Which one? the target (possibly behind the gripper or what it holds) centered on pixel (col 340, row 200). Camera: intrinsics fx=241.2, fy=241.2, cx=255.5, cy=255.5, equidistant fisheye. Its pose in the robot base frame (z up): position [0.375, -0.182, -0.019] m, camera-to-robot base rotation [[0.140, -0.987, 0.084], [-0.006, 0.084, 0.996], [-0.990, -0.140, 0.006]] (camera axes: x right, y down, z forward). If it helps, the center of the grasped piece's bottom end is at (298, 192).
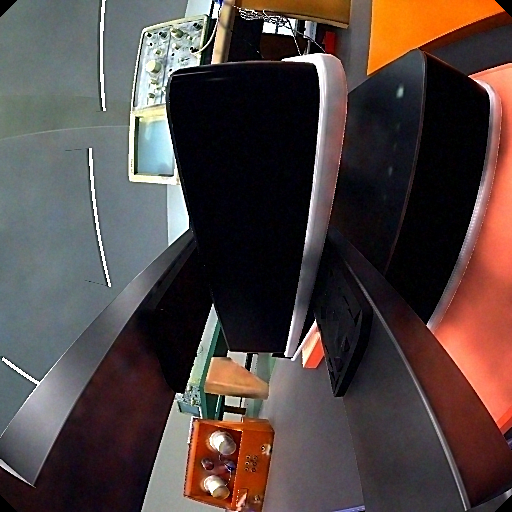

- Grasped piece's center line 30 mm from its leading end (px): (229, 192)
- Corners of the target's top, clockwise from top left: (331, 105), (424, 38), (332, 383), (303, 260)
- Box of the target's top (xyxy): [303, 38, 424, 383]
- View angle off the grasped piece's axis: 83°
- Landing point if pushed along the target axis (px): (340, 199)
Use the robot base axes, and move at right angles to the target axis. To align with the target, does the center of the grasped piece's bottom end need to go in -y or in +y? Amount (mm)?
-y, 0.3 mm
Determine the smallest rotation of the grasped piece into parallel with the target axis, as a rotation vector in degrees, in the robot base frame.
[3, 8, 0]
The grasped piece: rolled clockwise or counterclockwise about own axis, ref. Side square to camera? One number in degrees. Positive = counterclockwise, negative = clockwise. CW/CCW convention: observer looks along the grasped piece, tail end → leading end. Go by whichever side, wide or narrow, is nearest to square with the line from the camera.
-31
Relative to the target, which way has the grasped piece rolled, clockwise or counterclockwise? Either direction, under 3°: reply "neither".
Clockwise
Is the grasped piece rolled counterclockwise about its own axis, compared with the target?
No
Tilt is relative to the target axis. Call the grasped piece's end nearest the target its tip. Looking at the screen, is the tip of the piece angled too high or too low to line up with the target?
Too high
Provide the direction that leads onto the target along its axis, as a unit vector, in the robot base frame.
[0.00, 0.00, -1.00]
